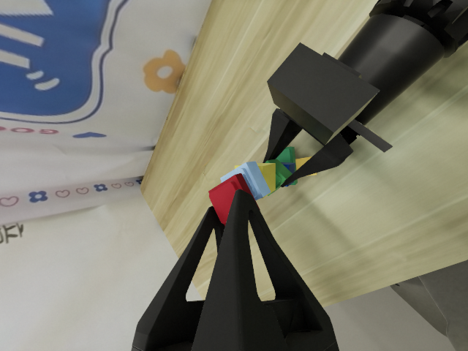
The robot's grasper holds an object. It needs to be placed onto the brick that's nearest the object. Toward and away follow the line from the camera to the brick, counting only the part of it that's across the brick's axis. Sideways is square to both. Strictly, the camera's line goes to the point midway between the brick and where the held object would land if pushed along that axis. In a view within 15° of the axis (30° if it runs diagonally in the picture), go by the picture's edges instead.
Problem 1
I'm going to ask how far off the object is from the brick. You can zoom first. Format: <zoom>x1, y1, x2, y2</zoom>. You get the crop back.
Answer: <zoom>180, 120, 290, 230</zoom>
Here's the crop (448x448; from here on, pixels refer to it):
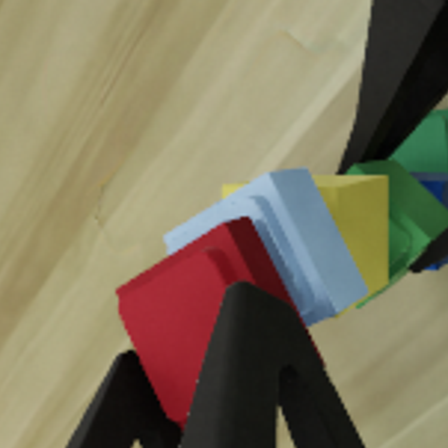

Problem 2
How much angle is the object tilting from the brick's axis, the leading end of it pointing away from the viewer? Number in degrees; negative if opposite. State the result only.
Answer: 0

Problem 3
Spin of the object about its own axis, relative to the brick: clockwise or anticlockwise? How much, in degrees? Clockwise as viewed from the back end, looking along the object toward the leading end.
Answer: 1° anticlockwise

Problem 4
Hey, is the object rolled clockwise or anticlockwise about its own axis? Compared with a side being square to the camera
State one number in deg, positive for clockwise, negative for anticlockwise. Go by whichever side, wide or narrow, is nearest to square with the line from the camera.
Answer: 0
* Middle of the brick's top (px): (230, 276)
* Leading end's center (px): (228, 319)
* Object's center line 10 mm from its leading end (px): (200, 333)
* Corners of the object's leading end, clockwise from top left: (143, 279), (250, 213), (328, 365), (207, 414)
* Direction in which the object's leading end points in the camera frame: [0.54, -0.14, 0.83]
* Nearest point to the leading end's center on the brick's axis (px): (219, 280)
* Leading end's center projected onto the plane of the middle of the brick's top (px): (238, 314)
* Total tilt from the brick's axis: 1°
